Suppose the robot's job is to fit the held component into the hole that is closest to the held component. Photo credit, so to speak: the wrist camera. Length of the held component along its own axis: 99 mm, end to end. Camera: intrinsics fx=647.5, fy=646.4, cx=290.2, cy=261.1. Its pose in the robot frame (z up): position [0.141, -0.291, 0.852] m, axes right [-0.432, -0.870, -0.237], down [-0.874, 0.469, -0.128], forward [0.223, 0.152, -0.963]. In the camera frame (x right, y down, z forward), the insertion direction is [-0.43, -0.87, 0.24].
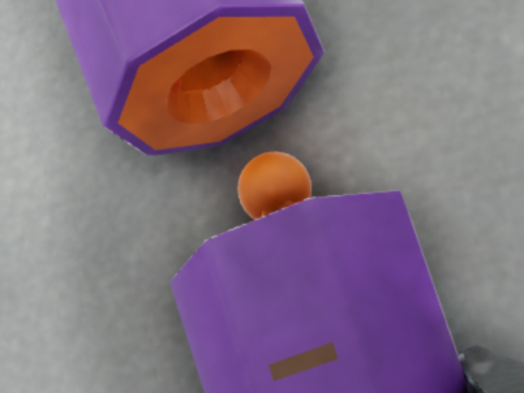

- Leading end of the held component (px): (264, 156)
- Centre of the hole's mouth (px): (219, 88)
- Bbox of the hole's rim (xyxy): [168, 51, 268, 121]
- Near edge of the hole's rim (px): (204, 60)
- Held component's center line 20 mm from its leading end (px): (304, 279)
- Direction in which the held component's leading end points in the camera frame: [-0.30, -0.92, 0.26]
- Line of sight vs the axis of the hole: 59.8°
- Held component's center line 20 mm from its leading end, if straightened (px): (322, 272)
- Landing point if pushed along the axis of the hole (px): (230, 88)

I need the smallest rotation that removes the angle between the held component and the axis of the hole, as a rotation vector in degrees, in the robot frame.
[0, -2, 7]

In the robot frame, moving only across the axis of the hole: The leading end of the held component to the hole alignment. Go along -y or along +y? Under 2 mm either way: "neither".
neither

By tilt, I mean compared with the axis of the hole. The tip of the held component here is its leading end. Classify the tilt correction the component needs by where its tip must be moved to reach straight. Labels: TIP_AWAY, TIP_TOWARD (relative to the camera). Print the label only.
TIP_TOWARD

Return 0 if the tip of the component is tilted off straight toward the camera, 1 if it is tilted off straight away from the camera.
1

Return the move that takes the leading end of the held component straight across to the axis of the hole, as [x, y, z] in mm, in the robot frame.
[0.0, 1.2, 1.9]

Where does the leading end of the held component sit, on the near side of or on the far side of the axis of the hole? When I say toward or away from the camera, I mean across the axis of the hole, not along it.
Far side

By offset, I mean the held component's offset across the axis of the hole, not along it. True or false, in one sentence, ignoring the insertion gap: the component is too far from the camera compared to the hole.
True, it is too far from the camera.
